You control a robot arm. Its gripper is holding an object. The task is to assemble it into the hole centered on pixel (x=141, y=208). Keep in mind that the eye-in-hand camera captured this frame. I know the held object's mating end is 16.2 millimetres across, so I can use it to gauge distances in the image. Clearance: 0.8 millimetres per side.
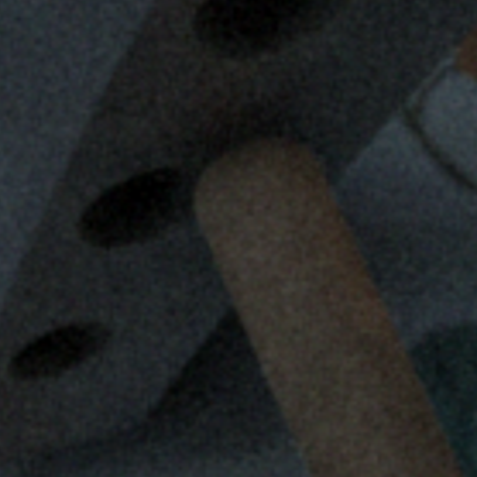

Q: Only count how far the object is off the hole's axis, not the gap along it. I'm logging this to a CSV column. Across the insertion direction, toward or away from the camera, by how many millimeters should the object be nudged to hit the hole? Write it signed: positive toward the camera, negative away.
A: -3.4
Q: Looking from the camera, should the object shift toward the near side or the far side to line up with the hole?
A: Far side
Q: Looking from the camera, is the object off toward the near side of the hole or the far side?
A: Near side
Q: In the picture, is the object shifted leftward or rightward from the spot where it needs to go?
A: It's shifted rightward.
